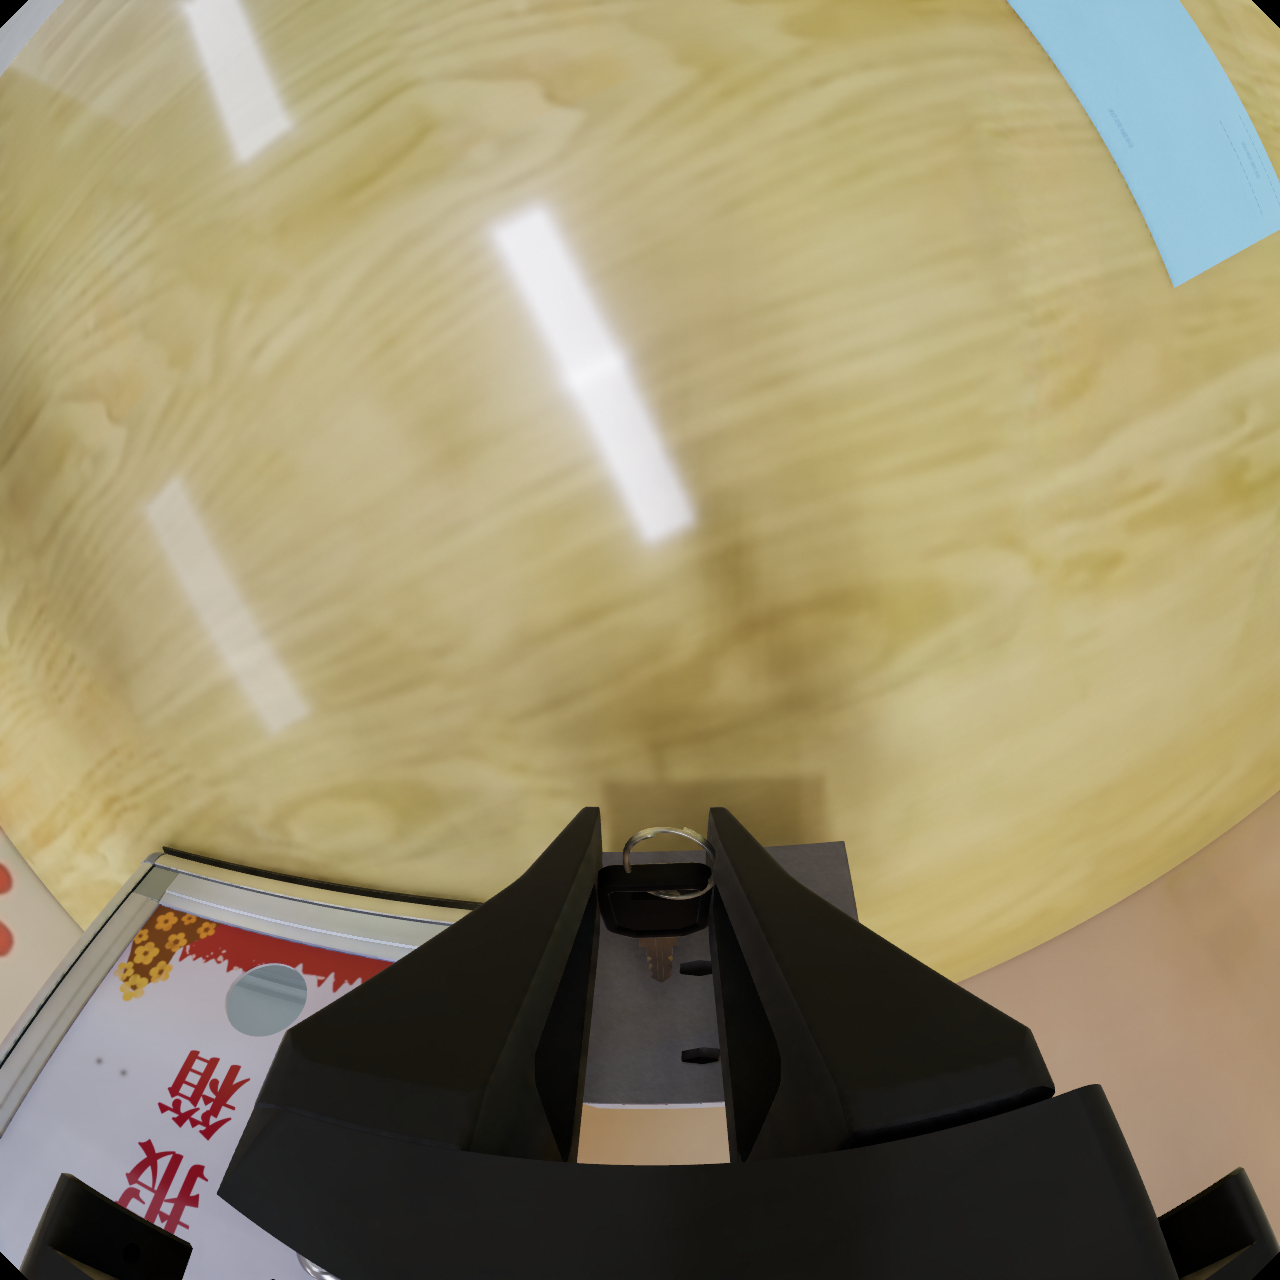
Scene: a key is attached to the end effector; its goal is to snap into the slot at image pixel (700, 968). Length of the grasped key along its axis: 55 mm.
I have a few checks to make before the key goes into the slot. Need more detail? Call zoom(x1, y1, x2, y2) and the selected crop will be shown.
zoom(550, 830, 770, 1050)
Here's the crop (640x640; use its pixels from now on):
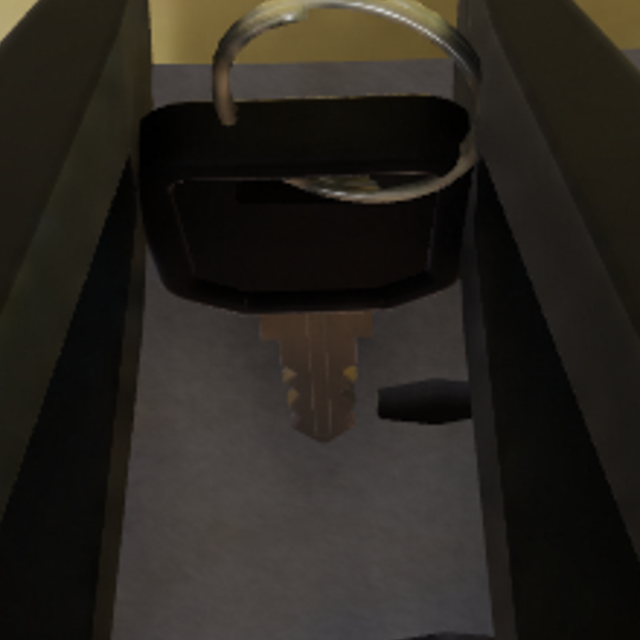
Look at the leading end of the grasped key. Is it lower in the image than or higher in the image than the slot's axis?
lower
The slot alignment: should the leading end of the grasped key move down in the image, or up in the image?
up
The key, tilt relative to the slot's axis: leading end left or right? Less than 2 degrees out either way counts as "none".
none
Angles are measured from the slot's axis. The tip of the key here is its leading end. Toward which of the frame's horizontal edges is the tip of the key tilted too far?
Toward the bottom edge
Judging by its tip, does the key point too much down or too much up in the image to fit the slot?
down
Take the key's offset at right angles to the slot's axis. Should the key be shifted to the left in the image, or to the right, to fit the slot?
It should be shifted to the right.
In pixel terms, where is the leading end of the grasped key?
(324, 436)
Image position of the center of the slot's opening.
(436, 401)
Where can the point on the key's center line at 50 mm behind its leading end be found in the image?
(297, 66)
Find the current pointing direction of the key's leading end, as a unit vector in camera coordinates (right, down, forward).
[0.06, 0.84, 0.54]
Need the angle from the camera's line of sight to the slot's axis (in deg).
15 degrees
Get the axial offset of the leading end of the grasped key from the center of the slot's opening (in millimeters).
7 mm
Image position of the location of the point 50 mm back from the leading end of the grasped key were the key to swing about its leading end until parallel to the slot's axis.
(307, 222)
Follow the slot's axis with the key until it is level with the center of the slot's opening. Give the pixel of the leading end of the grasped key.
(325, 456)
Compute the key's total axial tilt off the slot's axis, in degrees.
12 degrees
